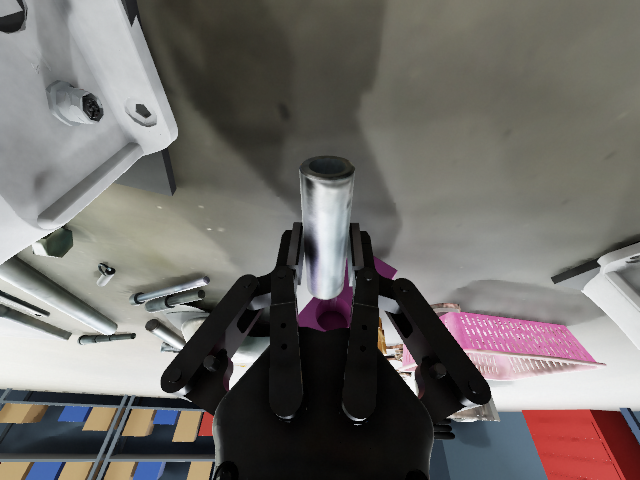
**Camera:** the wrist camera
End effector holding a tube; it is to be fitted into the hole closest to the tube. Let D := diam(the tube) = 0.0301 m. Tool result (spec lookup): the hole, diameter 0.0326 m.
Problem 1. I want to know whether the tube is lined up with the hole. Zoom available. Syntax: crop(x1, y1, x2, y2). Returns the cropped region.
crop(210, 140, 440, 370)
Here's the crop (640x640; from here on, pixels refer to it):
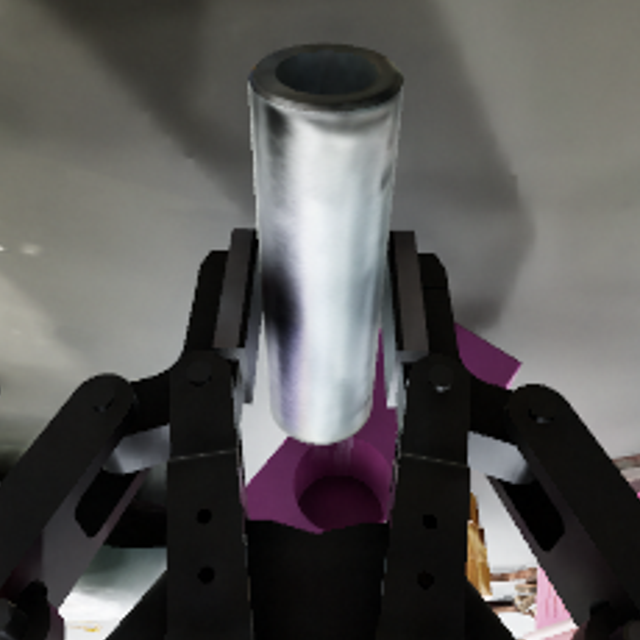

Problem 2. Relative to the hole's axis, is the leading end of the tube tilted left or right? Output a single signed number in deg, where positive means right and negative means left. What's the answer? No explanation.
1

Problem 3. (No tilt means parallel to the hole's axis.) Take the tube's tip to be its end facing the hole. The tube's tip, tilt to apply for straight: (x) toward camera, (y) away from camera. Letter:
y

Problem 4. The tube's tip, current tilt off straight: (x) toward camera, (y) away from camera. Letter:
x

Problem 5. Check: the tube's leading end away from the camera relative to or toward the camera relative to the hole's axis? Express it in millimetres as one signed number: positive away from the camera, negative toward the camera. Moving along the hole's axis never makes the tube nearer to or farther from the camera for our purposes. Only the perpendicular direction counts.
11.2

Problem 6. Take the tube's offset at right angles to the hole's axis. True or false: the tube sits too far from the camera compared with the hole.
True
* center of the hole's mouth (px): [343, 483]
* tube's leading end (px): [319, 402]
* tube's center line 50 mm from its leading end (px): [322, 273]
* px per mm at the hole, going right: 3.1
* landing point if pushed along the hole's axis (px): [318, 448]
